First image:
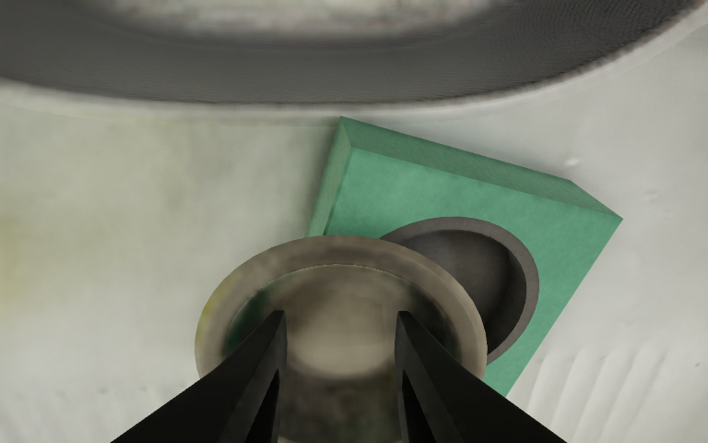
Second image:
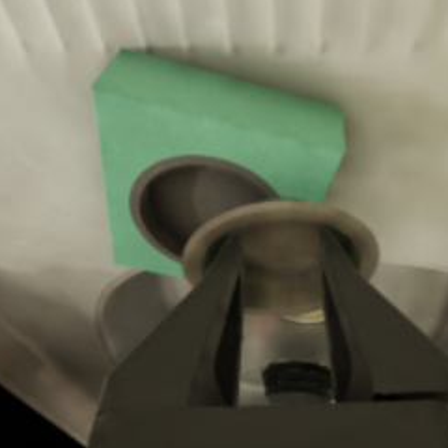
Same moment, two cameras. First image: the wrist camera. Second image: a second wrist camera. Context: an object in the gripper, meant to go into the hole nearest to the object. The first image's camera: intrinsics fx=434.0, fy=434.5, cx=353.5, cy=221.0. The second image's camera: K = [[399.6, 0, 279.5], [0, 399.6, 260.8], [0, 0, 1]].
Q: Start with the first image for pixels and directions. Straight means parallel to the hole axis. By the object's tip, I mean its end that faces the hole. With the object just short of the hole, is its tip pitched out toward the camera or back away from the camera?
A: Back away from the camera
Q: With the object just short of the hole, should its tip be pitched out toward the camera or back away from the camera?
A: Out toward the camera
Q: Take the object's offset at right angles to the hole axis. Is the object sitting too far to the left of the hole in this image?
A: Yes
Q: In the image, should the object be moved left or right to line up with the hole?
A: Right
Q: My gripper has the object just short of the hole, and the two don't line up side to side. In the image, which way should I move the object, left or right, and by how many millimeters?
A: Right, 26.0 mm
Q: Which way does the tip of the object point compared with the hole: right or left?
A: Right
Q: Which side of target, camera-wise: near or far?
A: Near.
